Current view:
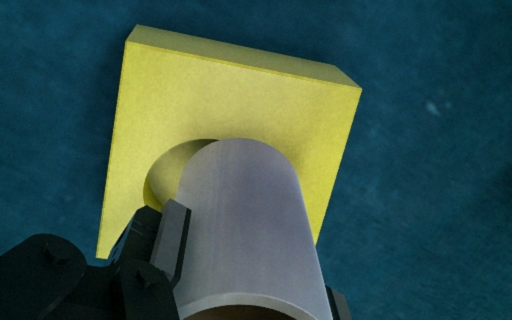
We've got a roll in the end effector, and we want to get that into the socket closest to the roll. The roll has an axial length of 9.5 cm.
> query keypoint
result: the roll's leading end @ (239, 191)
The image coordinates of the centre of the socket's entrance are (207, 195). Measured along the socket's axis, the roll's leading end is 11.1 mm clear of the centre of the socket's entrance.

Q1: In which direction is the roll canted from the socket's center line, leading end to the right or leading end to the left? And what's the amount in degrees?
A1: Right, 5°
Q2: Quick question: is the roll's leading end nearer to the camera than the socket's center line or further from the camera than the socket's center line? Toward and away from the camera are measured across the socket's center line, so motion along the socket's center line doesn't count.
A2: Nearer
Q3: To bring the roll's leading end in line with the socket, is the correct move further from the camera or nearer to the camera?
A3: Further
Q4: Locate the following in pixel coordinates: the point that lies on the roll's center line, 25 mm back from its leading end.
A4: (240, 223)
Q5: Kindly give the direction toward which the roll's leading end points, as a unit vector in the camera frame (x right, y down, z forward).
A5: [-0.03, -0.39, 0.92]
